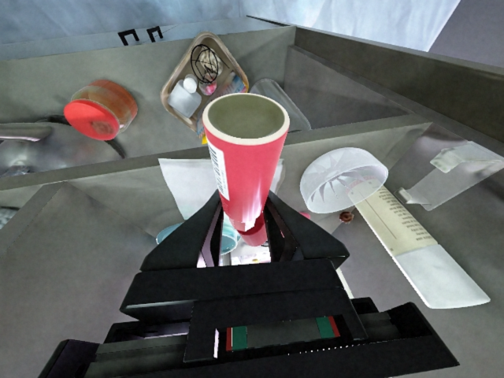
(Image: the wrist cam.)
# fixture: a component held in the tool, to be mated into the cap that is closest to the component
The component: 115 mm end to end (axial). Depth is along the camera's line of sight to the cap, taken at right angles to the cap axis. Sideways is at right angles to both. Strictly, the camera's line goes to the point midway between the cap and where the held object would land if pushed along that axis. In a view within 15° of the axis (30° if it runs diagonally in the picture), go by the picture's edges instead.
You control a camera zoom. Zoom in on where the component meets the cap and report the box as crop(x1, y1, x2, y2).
crop(160, 120, 290, 250)
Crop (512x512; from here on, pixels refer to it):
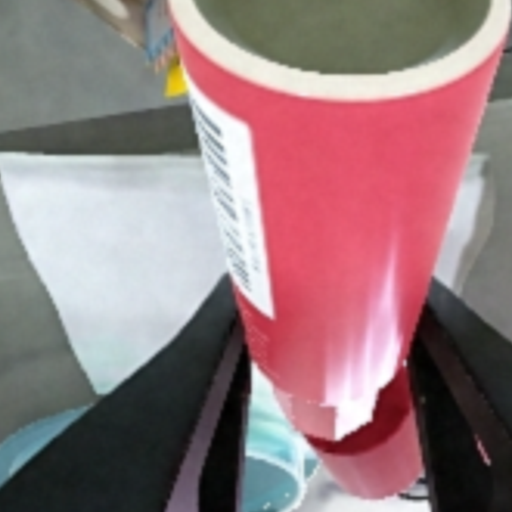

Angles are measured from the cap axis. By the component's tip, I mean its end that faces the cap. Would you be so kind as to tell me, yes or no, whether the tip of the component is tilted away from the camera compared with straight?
Yes

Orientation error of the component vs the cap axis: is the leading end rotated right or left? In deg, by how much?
11° left

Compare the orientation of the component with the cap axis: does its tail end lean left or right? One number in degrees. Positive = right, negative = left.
11
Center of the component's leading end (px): (327, 388)
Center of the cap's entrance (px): (352, 395)
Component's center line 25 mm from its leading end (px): (328, 349)
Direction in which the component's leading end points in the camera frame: [-0.06, 0.54, 0.84]
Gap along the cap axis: 5 mm
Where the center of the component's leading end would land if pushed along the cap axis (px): (332, 398)
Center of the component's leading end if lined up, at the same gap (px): (347, 386)
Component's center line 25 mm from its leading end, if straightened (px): (300, 338)
